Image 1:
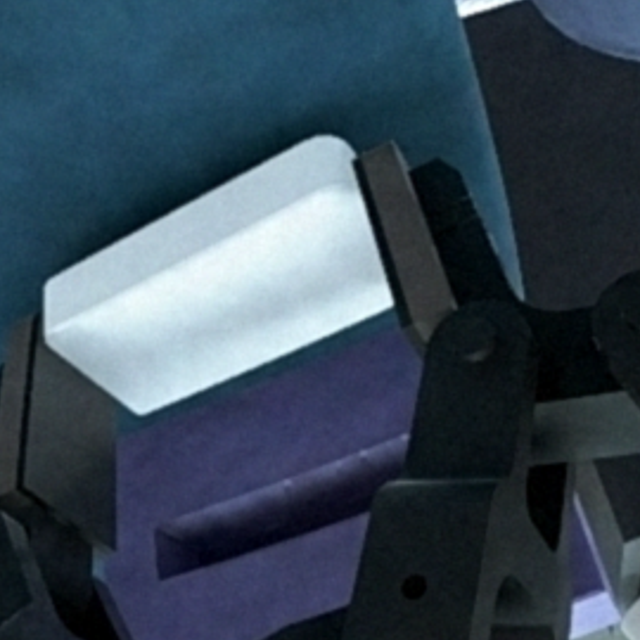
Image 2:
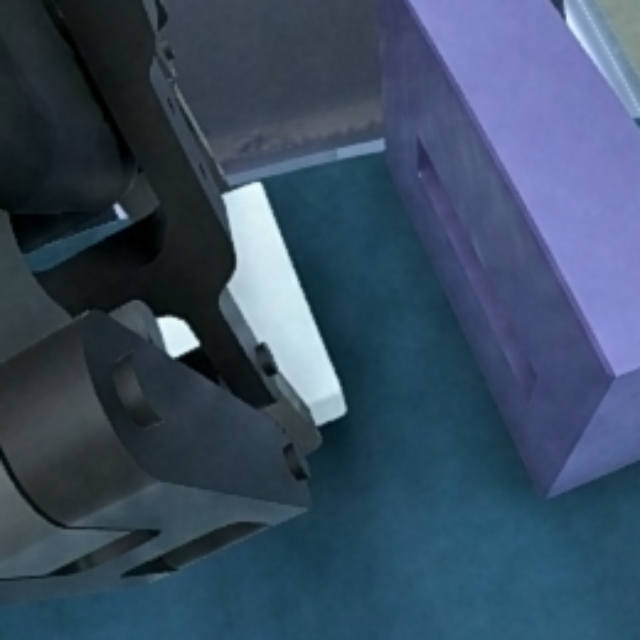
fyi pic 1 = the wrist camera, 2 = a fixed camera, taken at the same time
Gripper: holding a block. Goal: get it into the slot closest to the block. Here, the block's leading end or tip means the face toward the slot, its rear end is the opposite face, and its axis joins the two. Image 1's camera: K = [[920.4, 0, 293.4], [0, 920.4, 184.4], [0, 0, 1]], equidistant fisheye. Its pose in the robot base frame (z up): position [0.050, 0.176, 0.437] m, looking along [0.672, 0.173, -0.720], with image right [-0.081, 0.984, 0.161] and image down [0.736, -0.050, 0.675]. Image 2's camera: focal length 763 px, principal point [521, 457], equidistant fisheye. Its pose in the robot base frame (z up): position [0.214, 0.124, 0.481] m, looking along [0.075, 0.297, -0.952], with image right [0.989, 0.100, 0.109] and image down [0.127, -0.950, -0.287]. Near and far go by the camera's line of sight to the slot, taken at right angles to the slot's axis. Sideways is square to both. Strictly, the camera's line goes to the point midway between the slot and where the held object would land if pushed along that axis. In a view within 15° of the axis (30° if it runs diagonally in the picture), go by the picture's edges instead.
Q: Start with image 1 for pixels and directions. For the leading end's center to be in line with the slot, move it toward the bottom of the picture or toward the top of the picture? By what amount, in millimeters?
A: Down, 22.8 mm
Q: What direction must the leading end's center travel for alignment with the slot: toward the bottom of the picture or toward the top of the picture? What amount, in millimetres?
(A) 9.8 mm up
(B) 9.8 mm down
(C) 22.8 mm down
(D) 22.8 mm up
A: C
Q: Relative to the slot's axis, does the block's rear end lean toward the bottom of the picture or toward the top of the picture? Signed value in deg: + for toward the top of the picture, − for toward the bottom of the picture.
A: -1.5
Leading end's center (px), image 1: [271, 332]
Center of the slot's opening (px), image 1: [280, 511]
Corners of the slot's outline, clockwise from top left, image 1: [153, 525], [409, 432], [425, 490], [158, 581]
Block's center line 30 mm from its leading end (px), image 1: [181, 236]
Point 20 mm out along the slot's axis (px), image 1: [231, 473]
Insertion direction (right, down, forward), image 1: [0.42, 0.61, 0.67]
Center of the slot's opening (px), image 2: [470, 261]
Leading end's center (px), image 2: [300, 290]
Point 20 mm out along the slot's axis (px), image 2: [369, 296]
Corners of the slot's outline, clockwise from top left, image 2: [417, 133], [537, 377], [528, 404], [417, 172]
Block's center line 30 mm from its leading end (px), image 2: [169, 342]
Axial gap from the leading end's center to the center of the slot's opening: 31.2 mm
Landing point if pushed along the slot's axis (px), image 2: [437, 242]
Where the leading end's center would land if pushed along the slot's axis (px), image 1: [340, 409]
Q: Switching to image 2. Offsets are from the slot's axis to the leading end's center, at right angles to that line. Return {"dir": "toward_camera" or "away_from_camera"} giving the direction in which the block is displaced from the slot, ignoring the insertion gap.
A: {"dir": "away_from_camera"}
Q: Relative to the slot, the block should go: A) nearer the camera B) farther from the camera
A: A
